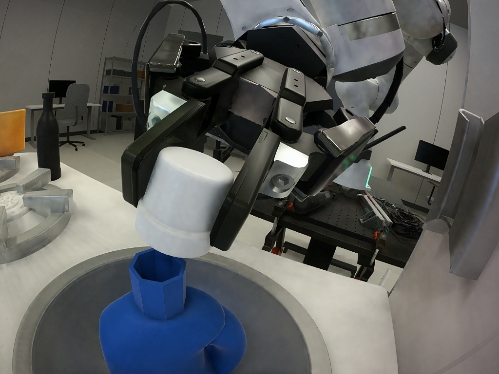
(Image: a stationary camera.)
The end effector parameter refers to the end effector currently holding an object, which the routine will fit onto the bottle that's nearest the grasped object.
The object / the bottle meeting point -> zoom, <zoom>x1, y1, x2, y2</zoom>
<zoom>80, 140, 280, 340</zoom>
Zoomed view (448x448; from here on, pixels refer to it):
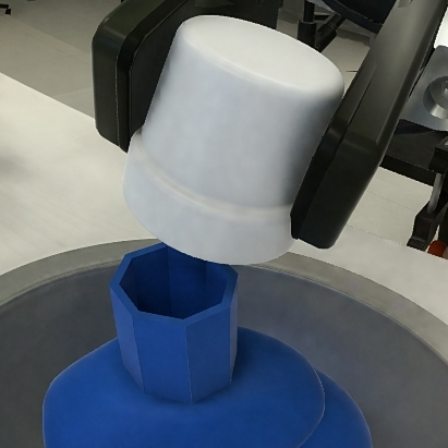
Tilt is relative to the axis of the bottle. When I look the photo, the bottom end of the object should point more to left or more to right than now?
right
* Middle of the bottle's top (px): [174, 279]
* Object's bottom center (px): [212, 201]
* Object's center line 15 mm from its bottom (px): [244, 106]
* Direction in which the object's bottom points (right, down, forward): [-0.40, 0.86, 0.31]
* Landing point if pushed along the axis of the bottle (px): [210, 285]
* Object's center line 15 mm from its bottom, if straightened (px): [217, 98]
